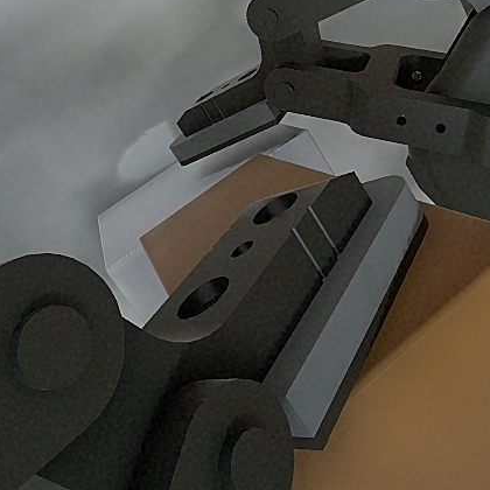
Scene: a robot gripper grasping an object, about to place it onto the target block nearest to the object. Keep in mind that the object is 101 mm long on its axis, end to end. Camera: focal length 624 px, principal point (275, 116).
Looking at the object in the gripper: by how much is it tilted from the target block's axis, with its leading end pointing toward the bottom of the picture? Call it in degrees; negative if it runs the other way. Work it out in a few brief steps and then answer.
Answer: Leading end at (255, 276)
50 mm back along its center line: (334, 350)
If it were straight, that would be at (330, 358)
The difference has a component of 7.3 px toward the top of the picture
At about 5.22 px/mm, that's 7.3 / 5.22 = 1.4 mm
Its tail end leans asin(1.4 / 50) = 2° that way, so its leading end points toward the bottom of the picture
Answer: 2
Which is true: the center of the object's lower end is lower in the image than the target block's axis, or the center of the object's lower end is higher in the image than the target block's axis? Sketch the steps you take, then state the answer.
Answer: Leading end at (255, 276), target block at (272, 289)
Gap along the axis ≈ 7.5 mm
Pushed straight on, it lands at (248, 268)
Its miss has a component of 23.4 px toward the top of the picture
Scale that way ≈ 3.56 px/mm
Offset = 23.4 / 3.56 = 6.6 mm
Answer: Higher
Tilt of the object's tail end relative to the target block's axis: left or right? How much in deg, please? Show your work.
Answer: Leading end at (255, 276)
50 mm back along its center line: (334, 350)
If it were straight, that would be at (330, 358)
The difference has a component of 3.5 px right
At about 5.01 px/mm, that's 3.5 / 5.01 = 0.7 mm
Its tail end leans asin(0.7 / 50) = 1° that way, so its leading end points left
Answer: 1° right
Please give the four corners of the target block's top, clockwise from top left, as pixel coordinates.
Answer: (103, 270), (308, 126), (415, 305), (236, 452)
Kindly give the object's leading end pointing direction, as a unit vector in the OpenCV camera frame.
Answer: [-0.32, -0.03, 0.95]
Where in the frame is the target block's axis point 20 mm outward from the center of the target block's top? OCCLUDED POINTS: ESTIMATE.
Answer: (296, 315)
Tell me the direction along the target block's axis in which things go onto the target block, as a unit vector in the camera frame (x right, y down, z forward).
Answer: [-0.31, -0.06, 0.95]
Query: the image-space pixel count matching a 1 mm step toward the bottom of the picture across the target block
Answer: 3.5
